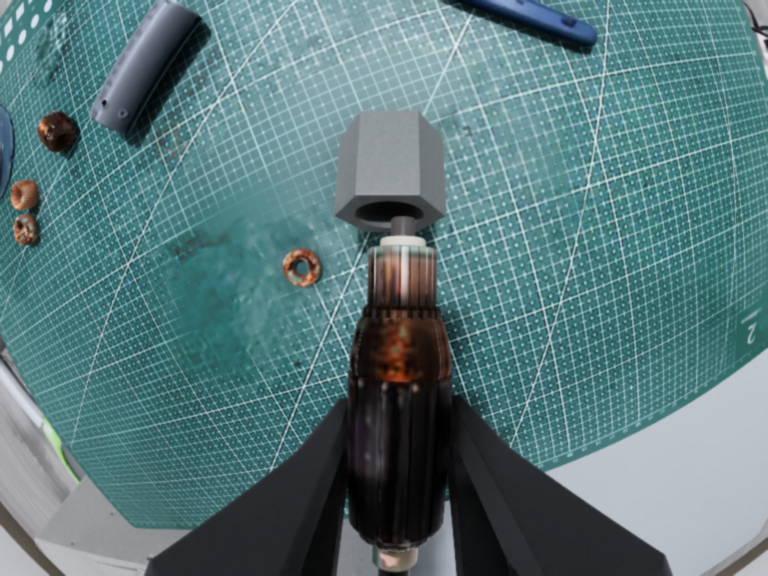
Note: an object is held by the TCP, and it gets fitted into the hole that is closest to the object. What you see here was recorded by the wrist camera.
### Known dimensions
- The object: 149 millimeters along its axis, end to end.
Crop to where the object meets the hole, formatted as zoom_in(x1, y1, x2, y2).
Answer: zoom_in(240, 90, 640, 490)
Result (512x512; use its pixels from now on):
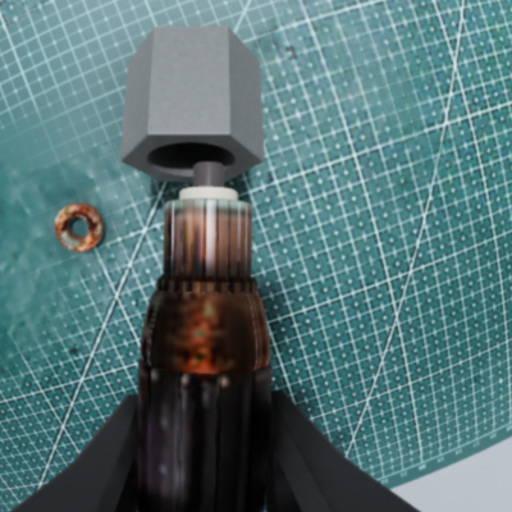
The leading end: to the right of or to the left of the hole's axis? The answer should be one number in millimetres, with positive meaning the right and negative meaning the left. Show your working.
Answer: Leading end at [208, 164], hole at [191, 161]
Gap along the axis ≈ 2.5 mm
Pushed straight in, it lands at [208, 153]
Its miss has a component of 17.2 px to the right
Scale that way ≈ 4.4 px/mm
Offset = 17.2 / 4.4 = 3.9 mm
Final answer: 3.9
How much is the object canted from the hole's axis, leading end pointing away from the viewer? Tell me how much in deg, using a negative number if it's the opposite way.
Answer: -9
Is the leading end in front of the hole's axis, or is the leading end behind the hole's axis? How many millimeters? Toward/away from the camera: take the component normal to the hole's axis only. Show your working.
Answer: Leading end at [208, 164], hole at [191, 161]
Gap along the axis ≈ 2.5 mm
Pushed straight in, it lands at [208, 153]
Its miss has a component of 7.5 px toward the viewer
Scale that way ≈ 1.69 px/mm
Offset = 7.5 / 1.69 = 4.4 mm
Final answer: 4.4 mm in front
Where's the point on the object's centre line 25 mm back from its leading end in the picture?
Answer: [207, 277]
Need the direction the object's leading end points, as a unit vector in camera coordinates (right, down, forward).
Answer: [0.02, -1.00, 0.03]
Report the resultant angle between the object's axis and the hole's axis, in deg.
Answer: 9
